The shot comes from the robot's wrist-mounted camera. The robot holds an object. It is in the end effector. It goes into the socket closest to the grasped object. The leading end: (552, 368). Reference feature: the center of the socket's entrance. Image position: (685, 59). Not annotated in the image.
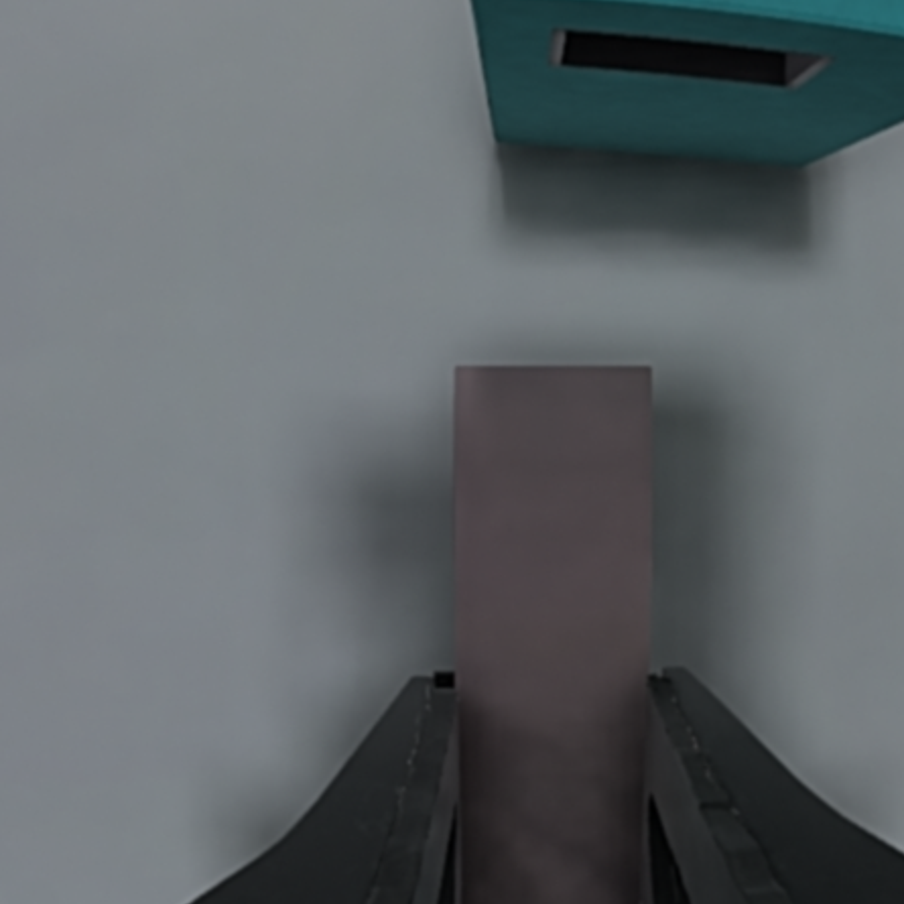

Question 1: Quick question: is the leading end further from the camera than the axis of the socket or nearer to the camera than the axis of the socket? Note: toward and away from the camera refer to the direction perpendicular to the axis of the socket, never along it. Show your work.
Leading end at (552, 368), socket at (685, 59)
Gap along the axis ≈ 30.4 mm
Pushed straight in, it lands at (570, 78)
Its miss has a component of 25.6 px further from the camera
Scale that way ≈ 2.45 px/mm
Offset = 25.6 / 2.45 = 10.4 mm
So: Further

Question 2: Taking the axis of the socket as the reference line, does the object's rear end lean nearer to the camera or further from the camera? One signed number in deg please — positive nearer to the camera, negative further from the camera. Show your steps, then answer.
If it were straight, the object would be seen about 94° from end-on
It's seen about 87° from end-on
Its rear end leans 94 - 87 = 7° nearer to the camera, so its leading end points further from the camera
So: 7

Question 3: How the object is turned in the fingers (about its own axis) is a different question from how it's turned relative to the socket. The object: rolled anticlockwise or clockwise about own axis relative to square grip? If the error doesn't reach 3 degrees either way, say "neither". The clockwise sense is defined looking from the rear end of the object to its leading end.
neither

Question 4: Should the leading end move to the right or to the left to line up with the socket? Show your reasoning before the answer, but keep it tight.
Leading end at (552, 368), socket at (685, 59)
Gap along the axis ≈ 30.4 mm
Pushed straight in, it lands at (570, 78)
Its miss has a component of 113.7 px to the left
Scale that way ≈ 10.12 px/mm
Offset = 113.7 / 10.12 = 11.2 mm
So: Right

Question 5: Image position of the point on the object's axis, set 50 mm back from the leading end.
(550, 824)

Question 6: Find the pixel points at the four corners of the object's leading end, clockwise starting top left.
(454, 365), (652, 365), (641, 370), (460, 370)

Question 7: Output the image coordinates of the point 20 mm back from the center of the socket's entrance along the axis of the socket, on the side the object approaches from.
(674, 272)

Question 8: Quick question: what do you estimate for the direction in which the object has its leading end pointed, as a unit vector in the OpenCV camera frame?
[0.00, -1.00, 0.07]

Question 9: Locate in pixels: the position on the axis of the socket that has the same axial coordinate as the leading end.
(666, 384)
